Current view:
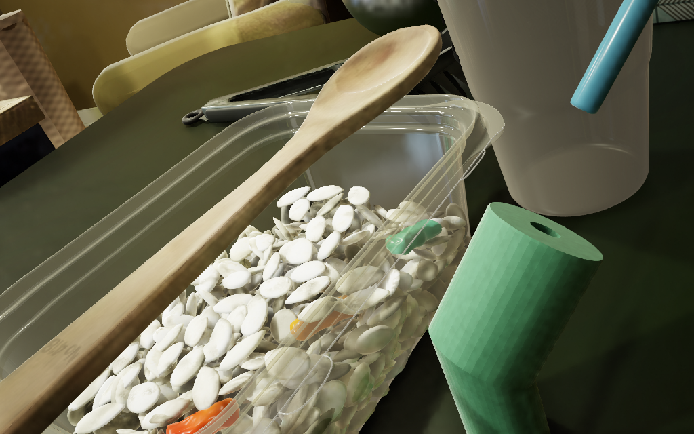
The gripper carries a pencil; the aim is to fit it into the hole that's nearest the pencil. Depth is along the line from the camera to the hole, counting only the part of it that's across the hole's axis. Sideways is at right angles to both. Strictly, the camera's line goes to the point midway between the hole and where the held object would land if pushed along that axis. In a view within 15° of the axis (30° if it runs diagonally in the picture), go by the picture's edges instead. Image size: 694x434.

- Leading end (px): [581, 110]
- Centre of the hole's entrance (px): [545, 229]
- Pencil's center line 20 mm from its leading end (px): [625, 29]
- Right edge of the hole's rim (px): [560, 237]
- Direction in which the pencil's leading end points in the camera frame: [-0.38, 0.87, 0.33]
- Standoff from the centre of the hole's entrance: 0.0305 m
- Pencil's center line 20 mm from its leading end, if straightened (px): [623, 28]
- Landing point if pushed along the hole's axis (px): [524, 222]
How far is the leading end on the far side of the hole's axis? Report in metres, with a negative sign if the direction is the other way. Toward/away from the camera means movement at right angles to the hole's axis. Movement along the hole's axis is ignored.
-0.0028
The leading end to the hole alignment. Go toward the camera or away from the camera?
Away
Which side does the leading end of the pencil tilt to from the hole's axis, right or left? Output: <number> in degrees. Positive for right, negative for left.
-1
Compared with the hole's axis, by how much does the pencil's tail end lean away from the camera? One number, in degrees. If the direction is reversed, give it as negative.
-1
